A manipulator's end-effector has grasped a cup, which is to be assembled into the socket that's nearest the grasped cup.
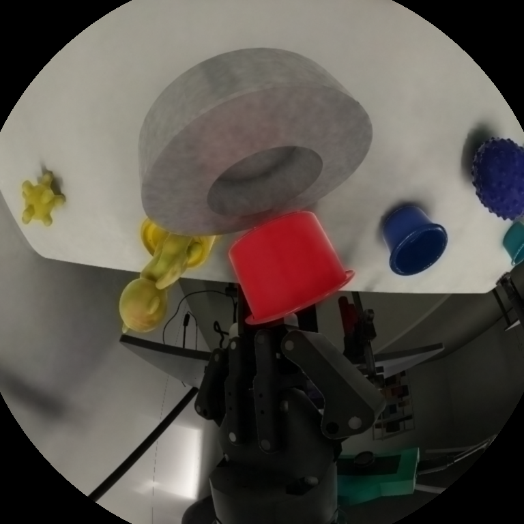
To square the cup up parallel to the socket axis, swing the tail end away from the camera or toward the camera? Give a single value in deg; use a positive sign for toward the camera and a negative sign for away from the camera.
1

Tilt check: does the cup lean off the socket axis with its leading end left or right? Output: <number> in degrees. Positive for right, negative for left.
-4

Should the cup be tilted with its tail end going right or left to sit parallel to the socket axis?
Left

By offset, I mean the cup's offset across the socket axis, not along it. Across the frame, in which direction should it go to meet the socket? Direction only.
right

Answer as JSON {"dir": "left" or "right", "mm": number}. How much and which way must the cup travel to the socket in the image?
{"dir": "right", "mm": 7.3}

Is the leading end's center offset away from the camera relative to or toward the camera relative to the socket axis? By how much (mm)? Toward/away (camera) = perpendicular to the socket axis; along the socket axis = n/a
27.2 mm away

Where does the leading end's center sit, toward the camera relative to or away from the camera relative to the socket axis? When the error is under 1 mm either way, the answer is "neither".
Away

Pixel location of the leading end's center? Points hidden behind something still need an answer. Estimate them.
(270, 232)

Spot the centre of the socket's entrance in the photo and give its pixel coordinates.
(267, 187)

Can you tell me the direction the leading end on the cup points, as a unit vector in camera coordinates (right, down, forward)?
[-0.41, -0.90, 0.11]

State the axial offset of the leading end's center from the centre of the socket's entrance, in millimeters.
15.5

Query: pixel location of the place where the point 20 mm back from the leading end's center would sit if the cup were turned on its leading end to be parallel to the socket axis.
(282, 263)
